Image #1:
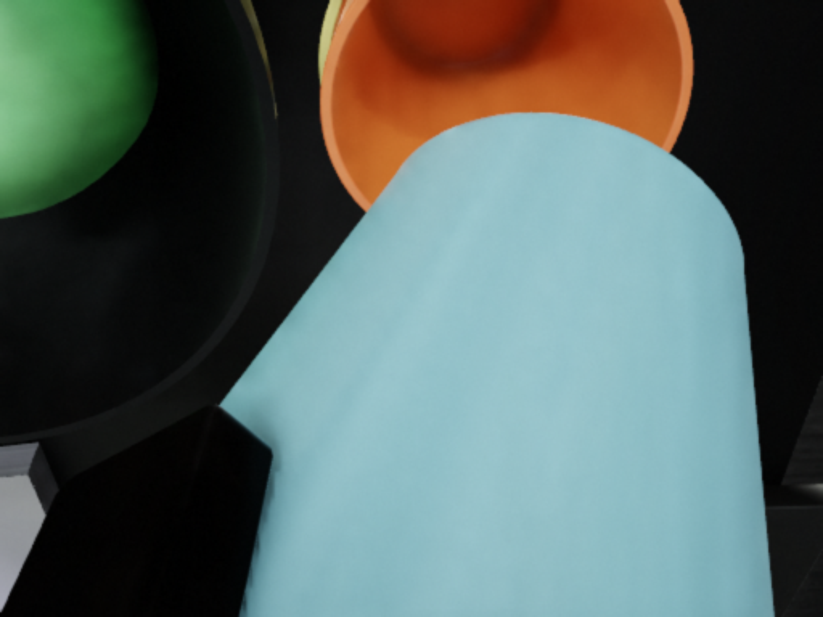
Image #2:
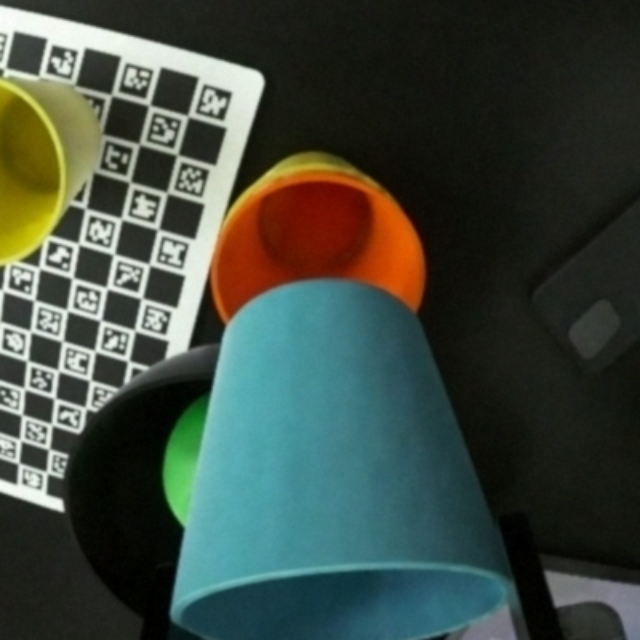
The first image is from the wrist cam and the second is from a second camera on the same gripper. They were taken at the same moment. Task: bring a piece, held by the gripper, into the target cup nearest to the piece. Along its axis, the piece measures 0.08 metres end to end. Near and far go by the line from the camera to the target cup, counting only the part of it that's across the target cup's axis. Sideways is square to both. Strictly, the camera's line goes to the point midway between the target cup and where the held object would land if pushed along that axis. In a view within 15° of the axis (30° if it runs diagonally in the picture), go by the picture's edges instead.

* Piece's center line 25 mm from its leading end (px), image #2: (328, 417)

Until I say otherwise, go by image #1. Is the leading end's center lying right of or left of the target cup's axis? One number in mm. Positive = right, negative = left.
0.0

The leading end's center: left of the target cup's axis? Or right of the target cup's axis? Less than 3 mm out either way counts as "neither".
neither

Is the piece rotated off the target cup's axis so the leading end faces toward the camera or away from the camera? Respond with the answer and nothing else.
Toward
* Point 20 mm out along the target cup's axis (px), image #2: (319, 302)
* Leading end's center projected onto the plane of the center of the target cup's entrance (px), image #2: (319, 279)
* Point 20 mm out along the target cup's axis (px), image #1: (523, 159)

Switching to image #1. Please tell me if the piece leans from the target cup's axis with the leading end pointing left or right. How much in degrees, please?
Right, 24°

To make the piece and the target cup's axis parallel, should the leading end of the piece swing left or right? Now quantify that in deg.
Left, 24°
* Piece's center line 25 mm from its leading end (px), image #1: (518, 373)
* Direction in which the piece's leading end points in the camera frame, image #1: [0.32, -0.74, 0.60]
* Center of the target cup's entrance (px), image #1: (507, 110)
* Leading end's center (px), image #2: (322, 343)
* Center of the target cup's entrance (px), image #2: (318, 279)
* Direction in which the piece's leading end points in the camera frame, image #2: [-0.07, -0.75, 0.66]
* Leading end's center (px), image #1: (554, 254)
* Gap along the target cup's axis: 50.3 mm
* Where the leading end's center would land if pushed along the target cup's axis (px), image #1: (507, 111)
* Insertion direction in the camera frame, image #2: [-0.05, -0.41, 0.91]
